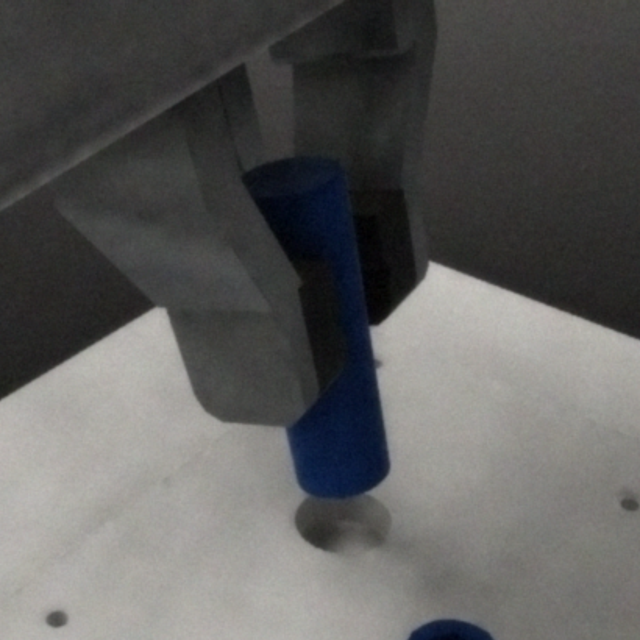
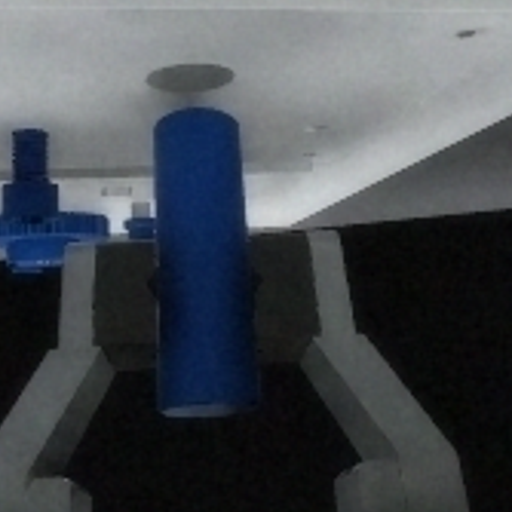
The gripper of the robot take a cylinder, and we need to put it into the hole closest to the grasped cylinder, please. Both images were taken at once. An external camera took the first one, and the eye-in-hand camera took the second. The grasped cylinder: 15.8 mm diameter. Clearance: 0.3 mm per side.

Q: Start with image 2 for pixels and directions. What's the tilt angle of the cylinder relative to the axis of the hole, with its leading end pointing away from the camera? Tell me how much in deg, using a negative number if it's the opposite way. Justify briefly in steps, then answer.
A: If it were straight, the cylinder would be seen about 75° from end-on
It's seen about 62° from end-on
Its tail end leans 75 - 62 = 13° closer to the camera, so its leading end points farther from the camera
So: 13
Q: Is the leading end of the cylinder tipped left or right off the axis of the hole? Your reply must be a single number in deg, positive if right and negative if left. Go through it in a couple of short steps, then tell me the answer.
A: Leading end at [196, 127]
30 mm back along its center line: [204, 287]
If it were straight, that would be at [206, 294]
The difference has a component of 1.7 px left
At about 5.91 px/mm, that's 1.7 / 5.91 = 0.3 mm
Its tail end leans asin(0.3 / 30) = 1° that way, so its leading end points right
So: 1
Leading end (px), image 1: [343, 473]
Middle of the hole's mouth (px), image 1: [343, 519]
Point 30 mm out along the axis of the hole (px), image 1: [354, 372]
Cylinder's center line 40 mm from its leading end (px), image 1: [299, 240]
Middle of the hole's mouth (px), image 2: [190, 79]
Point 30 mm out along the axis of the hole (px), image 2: [199, 238]
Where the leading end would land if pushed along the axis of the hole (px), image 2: [193, 77]
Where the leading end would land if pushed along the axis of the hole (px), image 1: [340, 516]
